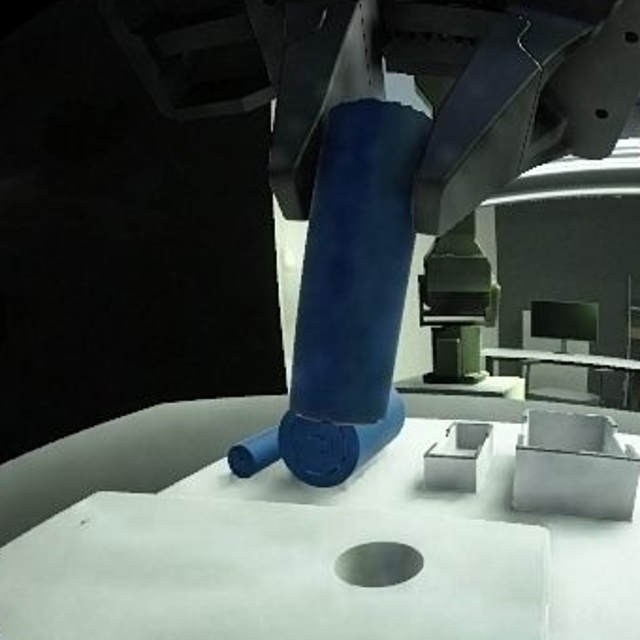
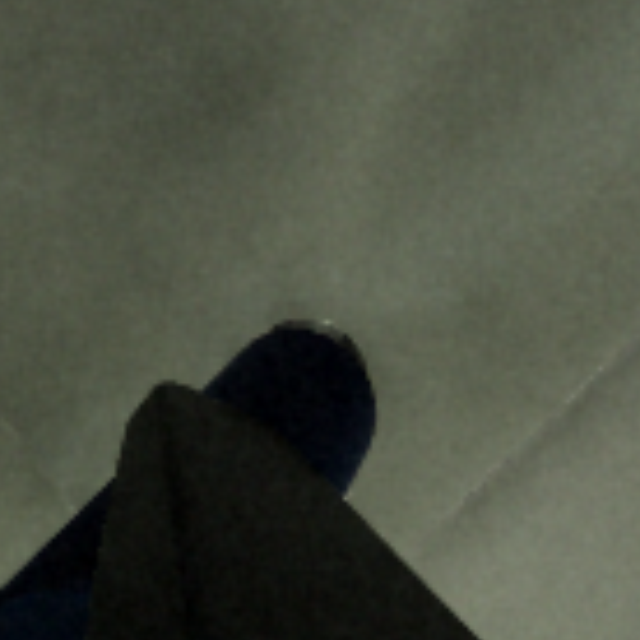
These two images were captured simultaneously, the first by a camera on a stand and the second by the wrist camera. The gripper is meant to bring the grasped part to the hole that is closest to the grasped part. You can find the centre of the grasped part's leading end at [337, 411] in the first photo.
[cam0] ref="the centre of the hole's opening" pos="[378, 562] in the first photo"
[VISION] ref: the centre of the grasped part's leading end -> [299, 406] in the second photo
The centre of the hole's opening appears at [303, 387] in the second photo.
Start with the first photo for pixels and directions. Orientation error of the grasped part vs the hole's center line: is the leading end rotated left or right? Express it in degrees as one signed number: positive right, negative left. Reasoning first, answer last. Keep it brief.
Leading end at [337, 411]
30 mm back along its center line: [362, 227]
If it were straight, that would be at [325, 230]
The difference has a component of 37.2 px right
At about 6.65 px/mm, that's 37.2 / 6.65 = 5.6 mm
Its tail end leans asin(5.6 / 30) = 11° that way, so its leading end points left
=> -11
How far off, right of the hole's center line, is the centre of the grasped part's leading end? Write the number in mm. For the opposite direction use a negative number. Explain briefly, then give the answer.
Leading end at [337, 411], hole at [378, 562]
Gap along the axis ≈ 28.4 mm
Pushed straight in, it lands at [352, 562]
Its miss has a component of 25.7 px left
Scale that way ≈ 5.35 px/mm
Offset = 25.7 / 5.35 = 4.8 mm
=> -4.8
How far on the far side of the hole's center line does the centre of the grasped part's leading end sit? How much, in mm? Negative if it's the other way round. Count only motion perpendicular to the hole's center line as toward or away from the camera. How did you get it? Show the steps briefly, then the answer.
The first photo: leading end at [337, 411], hole at [378, 562]
The second photo: leading end at [299, 406], hole at [303, 387]
Let g be the gap along the axis, d the offset away from the first photo's camera, and s the offset to the right in the first photo
s ≈ -4.8 mm
In the first photo it looks 24.9 mm out along the axis: 0.87 g + 0.5 d + 0.02 s = 24.9
In the second photo it looks 0.5 mm across the axis (right is positive): 1.0 d + 0.05 s = 0.5
Solving: g = 28.3 mm, d = 0.7 mm
=> 0.7
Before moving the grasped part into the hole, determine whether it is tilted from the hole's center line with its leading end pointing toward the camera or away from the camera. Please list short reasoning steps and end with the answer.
If it were straight, the grasped part would be seen about 80° from end-on
It's seen about 74° from end-on
Its tail end leans 80 - 74 = 6° toward the camera, so its leading end points away from the camera
=> away
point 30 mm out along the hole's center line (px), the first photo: [366, 399]
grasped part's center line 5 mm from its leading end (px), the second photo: [285, 425]
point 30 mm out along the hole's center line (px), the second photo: [271, 453]
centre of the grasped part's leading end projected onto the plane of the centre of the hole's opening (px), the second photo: [324, 353]
